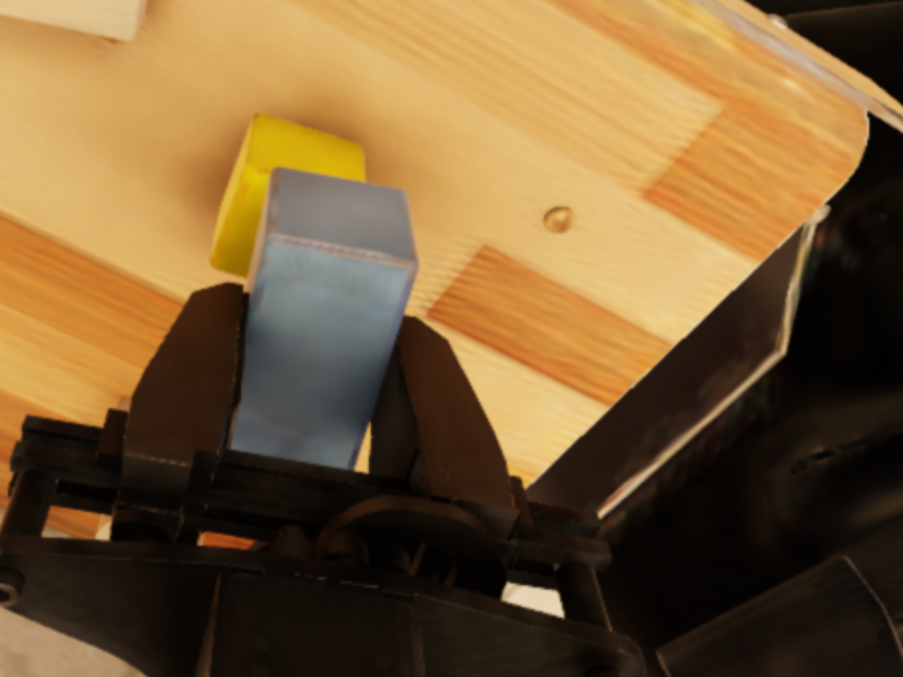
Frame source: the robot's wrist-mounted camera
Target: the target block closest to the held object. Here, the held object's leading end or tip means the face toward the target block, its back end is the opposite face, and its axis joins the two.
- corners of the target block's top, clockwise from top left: (246, 164), (368, 203), (321, 305), (207, 269)
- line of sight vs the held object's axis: 35°

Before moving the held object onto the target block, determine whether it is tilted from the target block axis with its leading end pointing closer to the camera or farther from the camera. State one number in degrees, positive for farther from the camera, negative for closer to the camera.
1
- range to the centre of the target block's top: 22.1 cm

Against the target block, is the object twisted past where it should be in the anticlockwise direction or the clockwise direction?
anticlockwise

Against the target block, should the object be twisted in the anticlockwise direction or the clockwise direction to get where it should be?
clockwise
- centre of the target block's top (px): (285, 237)

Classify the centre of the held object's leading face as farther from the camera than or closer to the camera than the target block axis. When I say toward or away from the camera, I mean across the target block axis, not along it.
farther

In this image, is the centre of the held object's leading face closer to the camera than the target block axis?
no

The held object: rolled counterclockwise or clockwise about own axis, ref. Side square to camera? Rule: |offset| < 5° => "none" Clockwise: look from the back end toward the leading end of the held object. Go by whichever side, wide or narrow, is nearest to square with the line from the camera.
clockwise
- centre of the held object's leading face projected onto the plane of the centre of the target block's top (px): (312, 259)
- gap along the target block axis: 13 mm
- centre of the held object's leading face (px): (311, 291)

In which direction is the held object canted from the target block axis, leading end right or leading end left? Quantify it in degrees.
1° left
